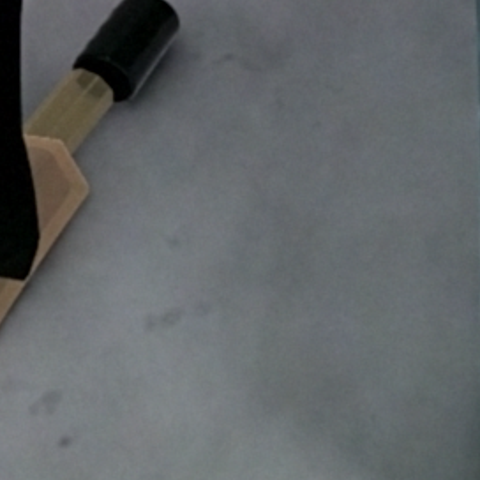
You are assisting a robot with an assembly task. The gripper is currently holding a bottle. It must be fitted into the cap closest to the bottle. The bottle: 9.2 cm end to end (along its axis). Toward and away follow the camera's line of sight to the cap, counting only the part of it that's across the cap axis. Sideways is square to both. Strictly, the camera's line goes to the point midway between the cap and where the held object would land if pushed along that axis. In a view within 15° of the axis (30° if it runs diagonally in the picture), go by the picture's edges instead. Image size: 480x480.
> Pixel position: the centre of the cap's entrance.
(102, 80)
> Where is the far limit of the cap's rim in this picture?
(92, 94)
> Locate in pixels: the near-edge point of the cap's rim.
(113, 65)
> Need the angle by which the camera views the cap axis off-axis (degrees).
55
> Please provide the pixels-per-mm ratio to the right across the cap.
3.2
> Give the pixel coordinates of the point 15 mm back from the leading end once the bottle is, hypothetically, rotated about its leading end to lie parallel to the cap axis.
(65, 124)
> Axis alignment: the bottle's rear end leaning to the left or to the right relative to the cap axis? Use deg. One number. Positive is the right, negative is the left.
-5
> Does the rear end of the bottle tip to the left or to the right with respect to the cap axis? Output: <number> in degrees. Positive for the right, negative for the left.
-5
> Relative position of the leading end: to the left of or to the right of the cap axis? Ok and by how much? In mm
2 mm left
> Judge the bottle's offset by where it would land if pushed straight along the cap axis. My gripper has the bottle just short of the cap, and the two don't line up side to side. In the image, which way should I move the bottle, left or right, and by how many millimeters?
Right, 2 mm
